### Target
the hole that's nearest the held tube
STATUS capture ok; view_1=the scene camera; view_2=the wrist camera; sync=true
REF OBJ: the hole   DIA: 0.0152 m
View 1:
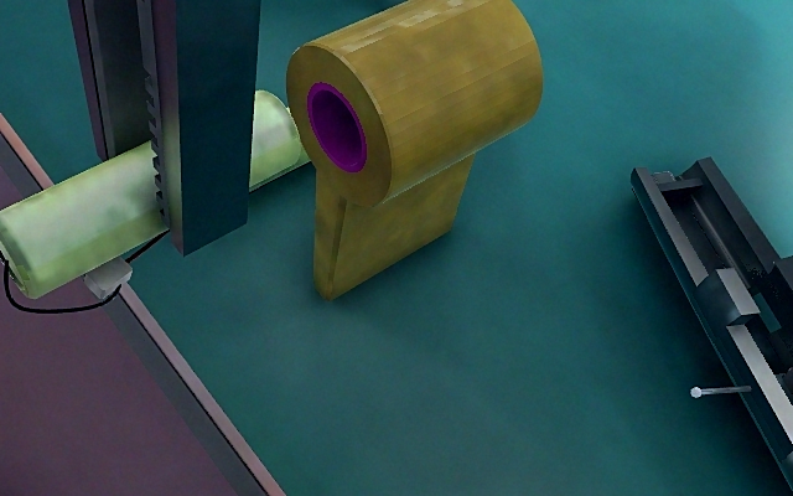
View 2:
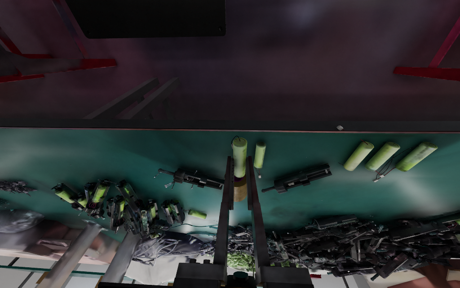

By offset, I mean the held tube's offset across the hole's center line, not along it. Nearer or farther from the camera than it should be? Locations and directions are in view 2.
nearer
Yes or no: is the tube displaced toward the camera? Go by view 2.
Yes
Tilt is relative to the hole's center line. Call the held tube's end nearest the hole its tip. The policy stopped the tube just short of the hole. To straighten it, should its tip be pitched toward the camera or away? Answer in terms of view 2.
Its tip should be pitched away from the camera.
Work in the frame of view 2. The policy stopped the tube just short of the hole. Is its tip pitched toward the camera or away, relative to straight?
Its tip is pitched toward the camera.
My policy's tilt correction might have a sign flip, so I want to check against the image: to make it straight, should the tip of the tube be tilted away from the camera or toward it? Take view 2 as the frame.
The tip should be tilted away from the camera.
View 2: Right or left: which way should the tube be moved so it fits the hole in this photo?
left
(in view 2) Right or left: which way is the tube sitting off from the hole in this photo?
right
